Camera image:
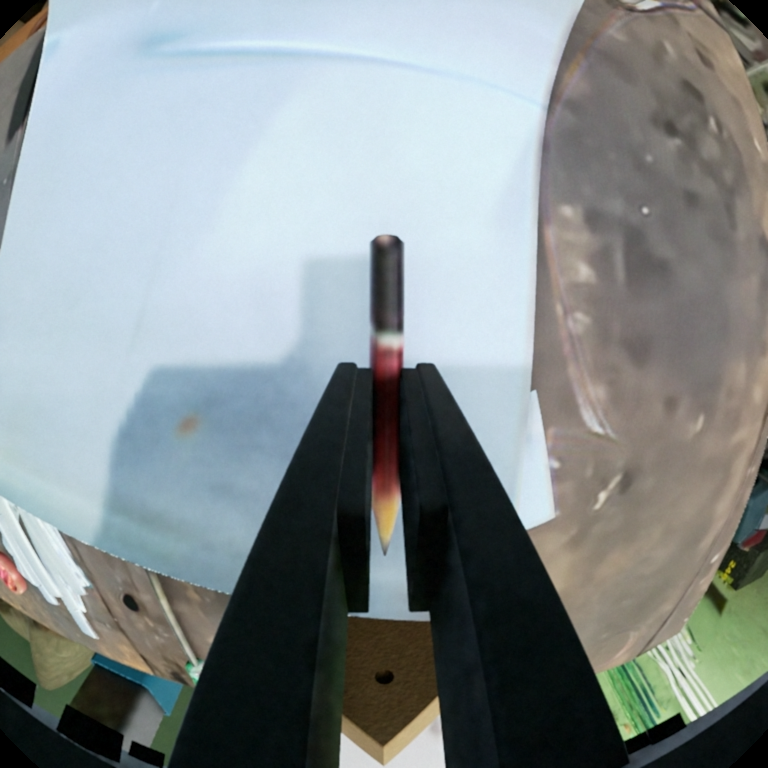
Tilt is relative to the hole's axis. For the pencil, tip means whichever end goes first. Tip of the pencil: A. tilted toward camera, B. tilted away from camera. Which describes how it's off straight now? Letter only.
A

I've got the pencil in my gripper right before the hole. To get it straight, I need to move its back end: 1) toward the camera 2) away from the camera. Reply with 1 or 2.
1

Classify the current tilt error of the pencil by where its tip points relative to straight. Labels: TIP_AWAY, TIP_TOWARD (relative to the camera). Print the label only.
TIP_TOWARD

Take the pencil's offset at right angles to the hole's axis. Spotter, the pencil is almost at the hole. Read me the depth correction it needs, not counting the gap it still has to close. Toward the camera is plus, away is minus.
-1.6 mm
